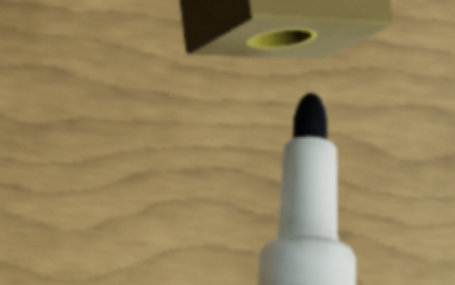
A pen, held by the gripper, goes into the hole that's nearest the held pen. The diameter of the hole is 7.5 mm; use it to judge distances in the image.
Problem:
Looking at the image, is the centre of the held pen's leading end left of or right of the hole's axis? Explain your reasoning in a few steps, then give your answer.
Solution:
Leading end at (311, 94), hole at (282, 38)
Gap along the axis ≈ 7.2 mm
Pushed straight in, it lands at (303, 37)
Its miss has a component of 21.8 px right
Scale that way ≈ 8.07 px/mm
Offset = 21.8 / 8.07 = 2.7 mm
=> Right

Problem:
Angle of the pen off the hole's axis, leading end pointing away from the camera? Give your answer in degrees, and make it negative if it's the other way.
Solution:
13

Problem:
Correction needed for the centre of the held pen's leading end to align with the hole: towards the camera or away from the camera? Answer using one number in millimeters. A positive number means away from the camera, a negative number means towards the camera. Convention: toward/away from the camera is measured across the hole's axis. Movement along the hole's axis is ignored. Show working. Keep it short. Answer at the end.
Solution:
Leading end at (311, 94), hole at (282, 38)
Gap along the axis ≈ 7.2 mm
Pushed straight in, it lands at (303, 37)
Its miss has a component of 1.1 px away from the camera
Scale that way ≈ 2.05 px/mm
Offset = 1.1 / 2.05 = 0.5 mm
=> -0.5

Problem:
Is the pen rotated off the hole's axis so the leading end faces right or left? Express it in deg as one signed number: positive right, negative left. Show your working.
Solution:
Leading end at (311, 94)
20 mm back along its center line: (306, 248)
If it were straight, that would be at (332, 254)
The difference has a component of 24.7 px left
At about 8.34 px/mm, that's 24.7 / 8.34 = 3.0 mm
Its rear end leans asin(3.0 / 20) = 9° that way, so its leading end points right
=> 9

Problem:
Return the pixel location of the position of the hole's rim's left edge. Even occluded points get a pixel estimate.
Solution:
(251, 42)

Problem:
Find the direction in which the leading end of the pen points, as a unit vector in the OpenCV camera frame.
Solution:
[0.02, -0.94, 0.34]
